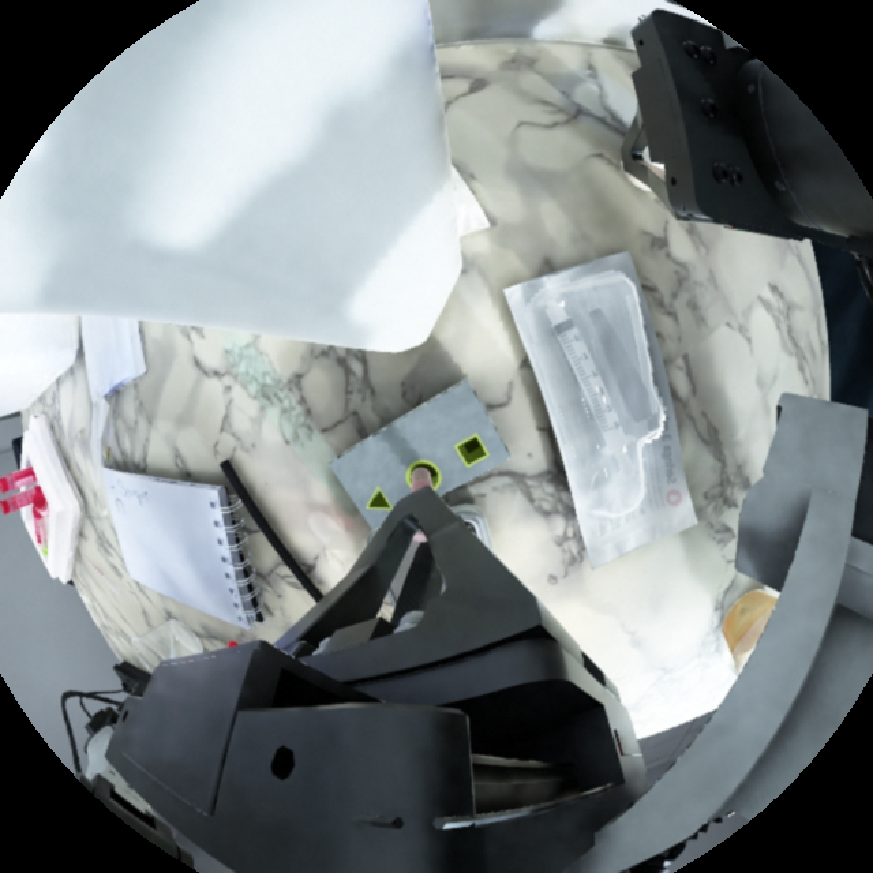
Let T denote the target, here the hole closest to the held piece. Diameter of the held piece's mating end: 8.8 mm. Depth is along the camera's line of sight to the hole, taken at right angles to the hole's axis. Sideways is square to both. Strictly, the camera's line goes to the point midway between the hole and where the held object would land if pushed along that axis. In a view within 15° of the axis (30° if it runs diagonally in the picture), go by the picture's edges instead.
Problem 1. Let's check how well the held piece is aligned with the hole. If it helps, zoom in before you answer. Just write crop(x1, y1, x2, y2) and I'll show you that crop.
crop(340, 400, 480, 540)
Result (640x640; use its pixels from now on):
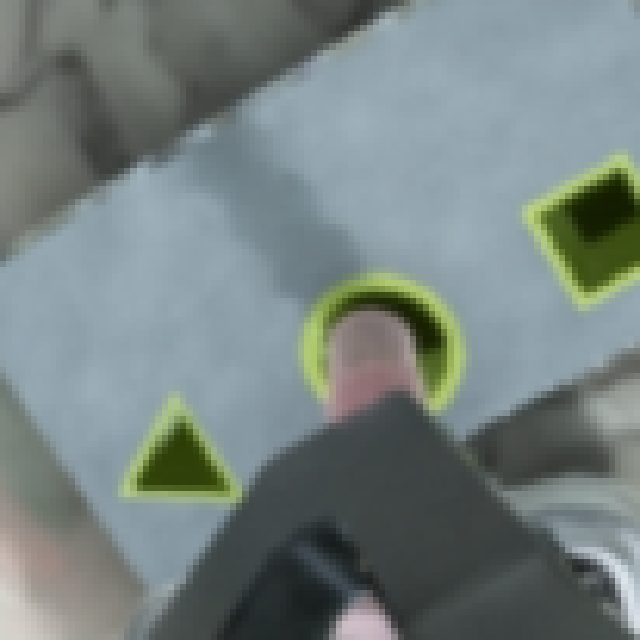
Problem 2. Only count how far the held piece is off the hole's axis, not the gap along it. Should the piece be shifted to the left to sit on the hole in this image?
No
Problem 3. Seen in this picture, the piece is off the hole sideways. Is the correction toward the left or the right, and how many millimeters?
Toward the right, 1.3 mm
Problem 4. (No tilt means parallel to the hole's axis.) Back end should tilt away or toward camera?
toward
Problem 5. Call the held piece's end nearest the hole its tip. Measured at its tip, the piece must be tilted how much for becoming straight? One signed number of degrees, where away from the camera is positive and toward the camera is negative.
+8.3°
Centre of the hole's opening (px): (382, 353)
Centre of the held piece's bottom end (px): (370, 345)
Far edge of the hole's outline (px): (357, 410)
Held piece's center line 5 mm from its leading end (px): (373, 375)
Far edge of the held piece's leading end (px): (353, 379)
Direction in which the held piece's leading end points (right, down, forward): [-0.09, -0.43, 0.90]
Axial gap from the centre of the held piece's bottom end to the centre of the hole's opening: 2.8 mm
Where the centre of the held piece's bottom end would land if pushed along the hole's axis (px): (374, 336)
